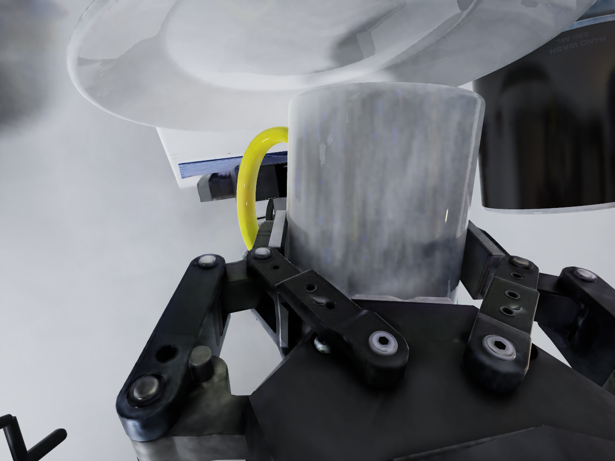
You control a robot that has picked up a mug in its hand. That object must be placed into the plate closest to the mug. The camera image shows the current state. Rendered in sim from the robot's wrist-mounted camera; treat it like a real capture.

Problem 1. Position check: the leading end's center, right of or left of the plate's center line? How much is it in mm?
right, 23.4 mm
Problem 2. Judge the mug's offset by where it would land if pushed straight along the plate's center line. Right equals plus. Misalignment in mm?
23.4 mm
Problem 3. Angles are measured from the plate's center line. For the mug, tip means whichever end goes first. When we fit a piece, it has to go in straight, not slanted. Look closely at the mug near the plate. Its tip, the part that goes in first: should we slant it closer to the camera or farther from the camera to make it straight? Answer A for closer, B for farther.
B
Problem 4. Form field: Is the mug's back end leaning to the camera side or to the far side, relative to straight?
The back end leans 2° to the far side.
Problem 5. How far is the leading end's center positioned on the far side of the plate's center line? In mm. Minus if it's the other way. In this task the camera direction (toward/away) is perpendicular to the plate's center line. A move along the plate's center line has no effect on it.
-1.8
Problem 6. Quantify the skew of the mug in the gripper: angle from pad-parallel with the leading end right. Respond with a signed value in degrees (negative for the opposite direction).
0
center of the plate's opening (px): [324, 84]
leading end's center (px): [381, 102]
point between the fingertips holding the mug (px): [365, 221]
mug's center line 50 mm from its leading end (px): [372, 215]
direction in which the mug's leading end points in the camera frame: [0.03, -0.98, -0.22]
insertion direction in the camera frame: [-0.15, -0.98, -0.14]
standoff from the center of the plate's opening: 12.9 mm
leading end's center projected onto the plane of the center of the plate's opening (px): [377, 71]
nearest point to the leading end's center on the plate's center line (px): [329, 114]
